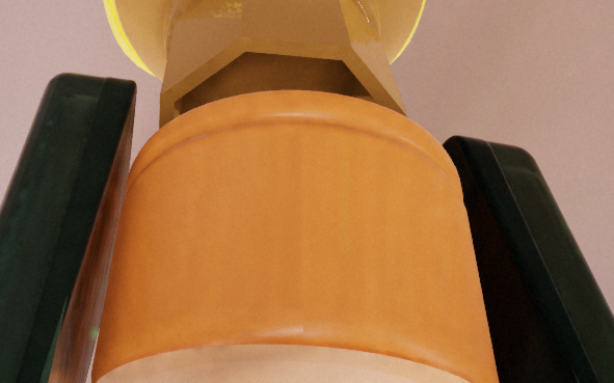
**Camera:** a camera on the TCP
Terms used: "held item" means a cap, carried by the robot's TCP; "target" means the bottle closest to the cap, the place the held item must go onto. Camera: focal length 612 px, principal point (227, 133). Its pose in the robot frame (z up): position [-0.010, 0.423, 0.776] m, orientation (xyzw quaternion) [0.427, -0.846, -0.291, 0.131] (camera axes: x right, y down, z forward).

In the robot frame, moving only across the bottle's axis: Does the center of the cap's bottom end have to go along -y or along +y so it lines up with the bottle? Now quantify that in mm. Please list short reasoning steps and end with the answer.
Move right ≈ -0.8 mm, along [-0.51, -0.86, 0.00]
Move to the far side ≈ -2.5 mm, along [-0.86, 0.51, 0.00]
y: -0.8 × -0.86 + -2.5 × 0.51 = -0.6 mm
Answer: 0.6 mm -y
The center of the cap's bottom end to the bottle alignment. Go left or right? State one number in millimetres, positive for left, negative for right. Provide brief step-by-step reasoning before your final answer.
Leading end at (289, 195), bottle at (278, 147)
Gap along the axis ≈ 4.5 mm
Pushed straight on, it lands at (287, 165)
Its miss has a component of 7.5 px right
Scale that way ≈ 9.83 px/mm
Offset = 7.5 / 9.83 = 0.8 mm
Answer: 0.8
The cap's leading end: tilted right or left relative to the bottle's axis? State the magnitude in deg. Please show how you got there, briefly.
Leading end at (289, 195)
10 mm back along its center line: (289, 290)
If it were straight, that would be at (295, 277)
The difference has a component of 7.6 px left
At about 11.73 px/mm, that's 7.6 / 11.73 = 0.6 mm
Its rear end leans asin(0.6 / 10) = 3° that way, so its leading end points right
Answer: 3 degrees right
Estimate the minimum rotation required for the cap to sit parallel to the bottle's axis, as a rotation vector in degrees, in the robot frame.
[9, 8, 0]
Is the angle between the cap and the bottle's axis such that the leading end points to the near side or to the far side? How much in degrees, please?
12 degrees to the near side
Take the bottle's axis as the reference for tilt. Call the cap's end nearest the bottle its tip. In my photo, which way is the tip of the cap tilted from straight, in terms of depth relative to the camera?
Toward the camera
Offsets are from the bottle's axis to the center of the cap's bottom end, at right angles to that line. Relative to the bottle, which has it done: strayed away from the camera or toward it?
away
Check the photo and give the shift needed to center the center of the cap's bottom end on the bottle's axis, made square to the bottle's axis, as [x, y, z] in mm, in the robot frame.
[2.6, -0.6, 0.0]
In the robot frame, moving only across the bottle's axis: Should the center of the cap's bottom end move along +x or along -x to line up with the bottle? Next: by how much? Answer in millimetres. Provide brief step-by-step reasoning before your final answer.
Move right ≈ -0.8 mm, along [-0.51, -0.86, 0.00]
Move to the far side ≈ -2.5 mm, along [-0.86, 0.51, 0.00]
x: -0.8 × -0.51 + -2.5 × -0.86 = 2.6 mm
Answer: 2.6 mm +x
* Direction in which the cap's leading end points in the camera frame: [0.07, -0.76, 0.65]
